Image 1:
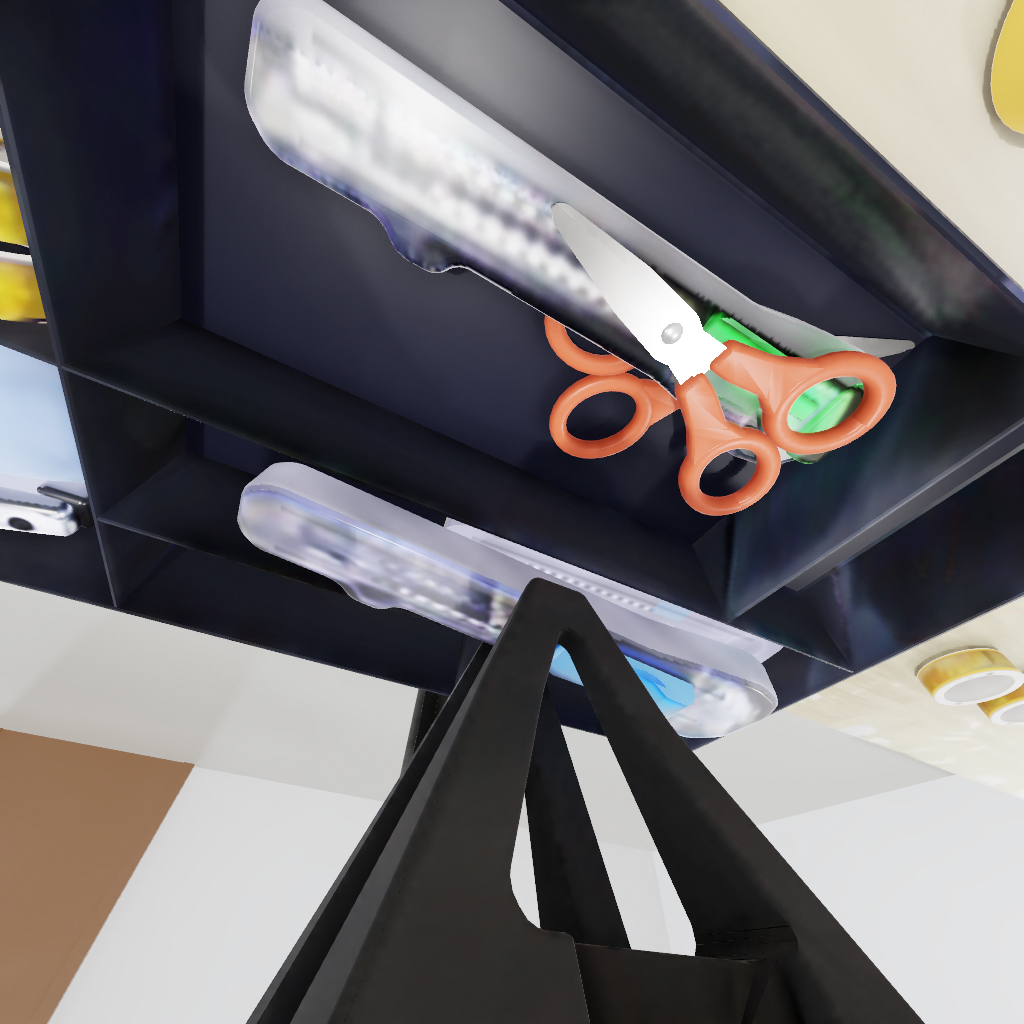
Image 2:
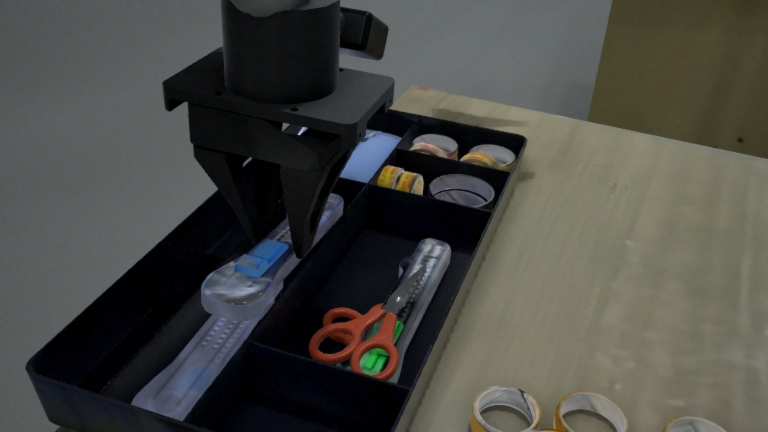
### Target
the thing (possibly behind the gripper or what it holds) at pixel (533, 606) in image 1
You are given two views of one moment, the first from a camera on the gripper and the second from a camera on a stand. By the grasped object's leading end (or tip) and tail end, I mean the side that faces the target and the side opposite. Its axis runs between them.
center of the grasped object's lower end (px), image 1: (524, 608)
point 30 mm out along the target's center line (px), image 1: (534, 705)
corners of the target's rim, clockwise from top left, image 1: (63, 368), (851, 671), (752, 718), (97, 518)
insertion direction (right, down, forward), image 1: [0.03, -0.64, 0.77]
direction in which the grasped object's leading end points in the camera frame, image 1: [0.12, -0.59, 0.80]
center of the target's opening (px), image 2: (259, 268)
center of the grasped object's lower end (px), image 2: (278, 252)
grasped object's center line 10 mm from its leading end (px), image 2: (279, 237)
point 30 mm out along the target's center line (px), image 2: (257, 225)
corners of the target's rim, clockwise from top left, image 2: (309, 170), (366, 183), (181, 422), (99, 395)
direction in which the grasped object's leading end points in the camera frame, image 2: [-0.10, 0.89, 0.45]
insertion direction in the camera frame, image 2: [-0.05, 0.84, 0.54]
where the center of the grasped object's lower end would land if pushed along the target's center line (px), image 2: (278, 265)
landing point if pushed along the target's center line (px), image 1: (524, 583)
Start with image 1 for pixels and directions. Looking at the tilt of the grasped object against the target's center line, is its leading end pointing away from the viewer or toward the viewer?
away
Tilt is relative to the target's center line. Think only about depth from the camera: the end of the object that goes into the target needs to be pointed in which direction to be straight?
Toward the camera
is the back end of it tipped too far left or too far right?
left
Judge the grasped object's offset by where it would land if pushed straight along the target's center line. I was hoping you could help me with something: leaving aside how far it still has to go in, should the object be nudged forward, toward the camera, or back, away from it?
back
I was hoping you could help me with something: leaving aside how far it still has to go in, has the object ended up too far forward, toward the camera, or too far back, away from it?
forward
